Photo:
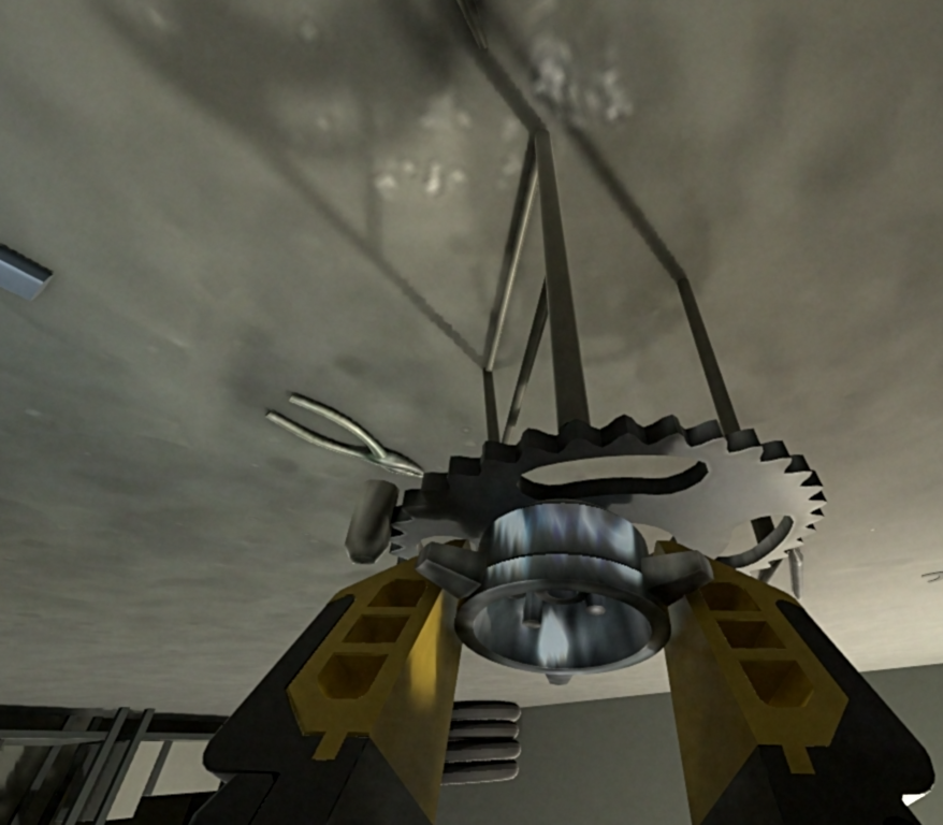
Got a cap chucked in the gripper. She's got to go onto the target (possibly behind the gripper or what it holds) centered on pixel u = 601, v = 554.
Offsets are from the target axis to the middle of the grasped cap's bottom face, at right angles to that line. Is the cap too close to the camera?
Yes.

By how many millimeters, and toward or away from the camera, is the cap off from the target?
35 mm toward the camera.

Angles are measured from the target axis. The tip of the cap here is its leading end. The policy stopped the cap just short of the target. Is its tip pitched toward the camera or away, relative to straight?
Its tip is pitched away from the camera.

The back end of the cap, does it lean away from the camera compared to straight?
No

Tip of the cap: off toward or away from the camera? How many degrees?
Away, 11.4°

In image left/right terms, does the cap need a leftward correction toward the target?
No

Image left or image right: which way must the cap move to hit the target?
Image right

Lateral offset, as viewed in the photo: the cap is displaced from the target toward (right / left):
Left

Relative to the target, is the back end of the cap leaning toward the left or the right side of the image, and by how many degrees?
Toward the left side, 3.5 degrees

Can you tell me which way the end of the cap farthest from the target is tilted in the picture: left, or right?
Left

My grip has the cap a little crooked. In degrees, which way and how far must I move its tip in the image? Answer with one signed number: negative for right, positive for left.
3.5°
